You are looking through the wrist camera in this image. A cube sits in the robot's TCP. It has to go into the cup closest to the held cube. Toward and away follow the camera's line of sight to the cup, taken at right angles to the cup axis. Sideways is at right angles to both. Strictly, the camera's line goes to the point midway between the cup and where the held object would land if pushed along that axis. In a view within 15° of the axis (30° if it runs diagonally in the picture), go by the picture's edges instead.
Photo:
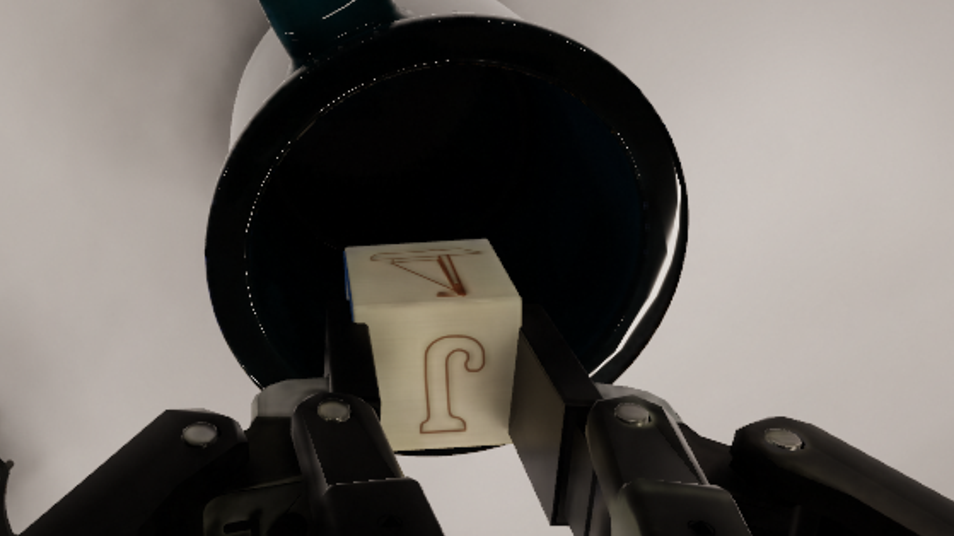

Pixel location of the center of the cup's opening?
(450, 260)
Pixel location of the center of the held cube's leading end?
(417, 307)
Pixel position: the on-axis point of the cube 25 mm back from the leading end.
(435, 365)
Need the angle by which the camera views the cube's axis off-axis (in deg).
26 deg
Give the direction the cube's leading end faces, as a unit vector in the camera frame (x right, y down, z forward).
[-0.01, -0.28, 0.96]
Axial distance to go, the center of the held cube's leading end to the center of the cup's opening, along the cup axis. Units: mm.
5.2 mm
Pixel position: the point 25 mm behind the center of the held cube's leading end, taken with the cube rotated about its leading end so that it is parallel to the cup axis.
(440, 375)
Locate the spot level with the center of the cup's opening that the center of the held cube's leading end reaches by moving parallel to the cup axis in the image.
(413, 294)
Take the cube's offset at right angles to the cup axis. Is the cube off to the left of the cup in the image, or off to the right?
It's off to the left.
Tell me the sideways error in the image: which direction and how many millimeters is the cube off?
Left, 9.9 mm
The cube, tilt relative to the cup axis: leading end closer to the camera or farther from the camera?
Farther
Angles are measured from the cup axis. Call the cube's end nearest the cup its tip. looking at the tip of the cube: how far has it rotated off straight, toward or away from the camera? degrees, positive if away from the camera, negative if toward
+5°
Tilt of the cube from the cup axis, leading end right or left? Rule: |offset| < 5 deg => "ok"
ok
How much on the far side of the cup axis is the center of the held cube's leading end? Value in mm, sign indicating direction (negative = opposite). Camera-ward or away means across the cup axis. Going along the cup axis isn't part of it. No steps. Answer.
4.7
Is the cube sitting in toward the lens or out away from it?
out
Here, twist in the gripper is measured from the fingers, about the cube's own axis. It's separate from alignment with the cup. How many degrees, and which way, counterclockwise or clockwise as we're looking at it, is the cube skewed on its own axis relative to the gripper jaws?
5 degrees counterclockwise
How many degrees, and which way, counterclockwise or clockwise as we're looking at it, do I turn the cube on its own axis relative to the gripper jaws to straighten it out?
5 degrees clockwise
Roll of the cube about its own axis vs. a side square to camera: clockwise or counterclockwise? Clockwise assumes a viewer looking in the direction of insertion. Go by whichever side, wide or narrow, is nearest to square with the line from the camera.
Clockwise
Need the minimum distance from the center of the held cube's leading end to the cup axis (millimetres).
11.0 mm
